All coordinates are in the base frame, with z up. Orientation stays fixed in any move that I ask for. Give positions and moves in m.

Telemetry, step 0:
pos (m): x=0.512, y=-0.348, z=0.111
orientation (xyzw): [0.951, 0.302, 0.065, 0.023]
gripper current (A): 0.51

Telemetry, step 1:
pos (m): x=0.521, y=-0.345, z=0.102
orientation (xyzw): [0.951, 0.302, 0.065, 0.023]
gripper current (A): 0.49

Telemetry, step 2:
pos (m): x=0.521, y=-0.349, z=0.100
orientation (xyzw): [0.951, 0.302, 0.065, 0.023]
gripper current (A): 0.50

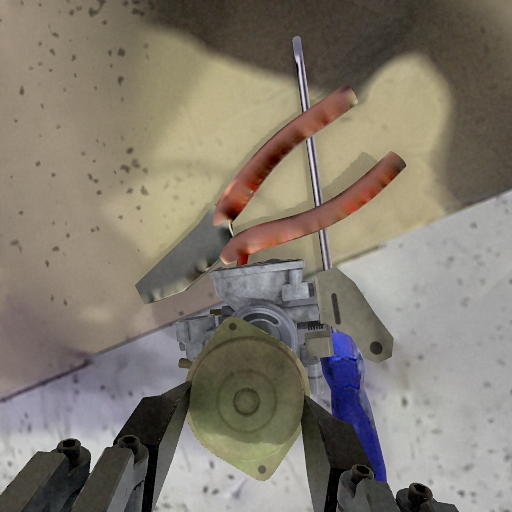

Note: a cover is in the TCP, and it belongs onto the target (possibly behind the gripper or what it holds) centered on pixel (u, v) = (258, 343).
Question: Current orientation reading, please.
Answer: [0.951, 0.302, 0.065, 0.023]

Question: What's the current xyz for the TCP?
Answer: x=0.521, y=-0.349, z=0.100

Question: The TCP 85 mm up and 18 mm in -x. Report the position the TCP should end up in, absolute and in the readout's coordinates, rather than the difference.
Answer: x=0.503, y=-0.349, z=0.185
